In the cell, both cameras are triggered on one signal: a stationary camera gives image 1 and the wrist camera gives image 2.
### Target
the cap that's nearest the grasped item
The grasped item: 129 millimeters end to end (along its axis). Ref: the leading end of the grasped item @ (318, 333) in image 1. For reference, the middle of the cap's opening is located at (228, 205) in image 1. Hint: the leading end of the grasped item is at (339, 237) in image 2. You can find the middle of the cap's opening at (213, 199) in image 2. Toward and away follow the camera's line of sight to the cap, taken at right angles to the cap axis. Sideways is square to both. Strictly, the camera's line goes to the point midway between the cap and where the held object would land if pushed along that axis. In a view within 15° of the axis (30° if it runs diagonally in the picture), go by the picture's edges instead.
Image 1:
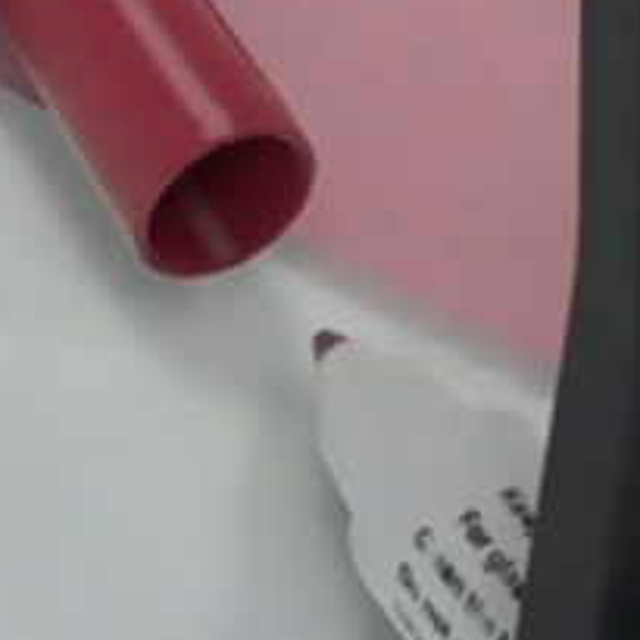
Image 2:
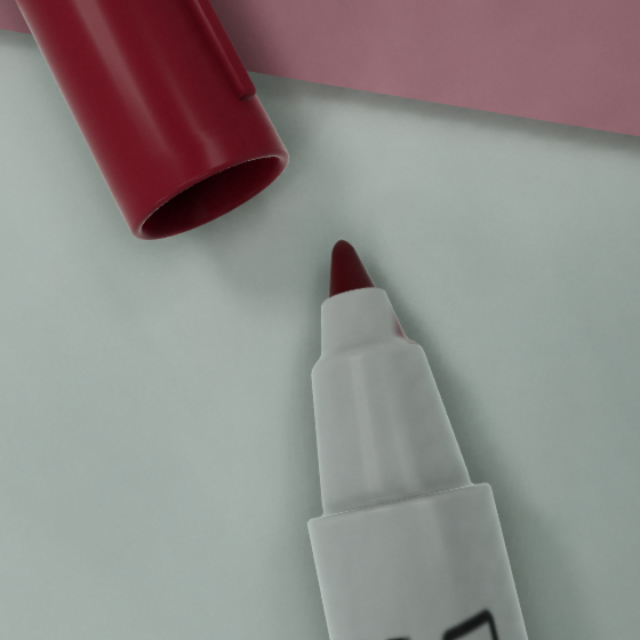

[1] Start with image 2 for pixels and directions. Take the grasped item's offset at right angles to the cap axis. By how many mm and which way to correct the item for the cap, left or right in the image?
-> 9 mm left
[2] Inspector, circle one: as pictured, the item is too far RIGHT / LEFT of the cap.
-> Right
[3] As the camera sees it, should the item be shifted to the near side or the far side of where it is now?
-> the near side
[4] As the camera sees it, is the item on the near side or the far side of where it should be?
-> the far side
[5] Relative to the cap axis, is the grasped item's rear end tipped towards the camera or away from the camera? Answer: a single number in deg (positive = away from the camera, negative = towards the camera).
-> -12
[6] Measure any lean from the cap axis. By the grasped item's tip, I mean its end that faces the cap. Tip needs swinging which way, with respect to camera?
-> Toward the camera.
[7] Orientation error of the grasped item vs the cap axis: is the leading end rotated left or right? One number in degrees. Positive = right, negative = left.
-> 15
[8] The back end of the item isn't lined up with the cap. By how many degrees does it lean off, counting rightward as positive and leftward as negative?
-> -15°
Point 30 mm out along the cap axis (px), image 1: (424, 494)
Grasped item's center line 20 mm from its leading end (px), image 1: (426, 469)
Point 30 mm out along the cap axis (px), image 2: (369, 498)
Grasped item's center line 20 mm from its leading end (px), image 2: (385, 445)
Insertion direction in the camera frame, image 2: [-0.46, -0.89, 0.01]
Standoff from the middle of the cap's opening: 8 mm
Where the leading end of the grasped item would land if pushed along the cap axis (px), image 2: (302, 165)
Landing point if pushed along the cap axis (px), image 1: (271, 265)
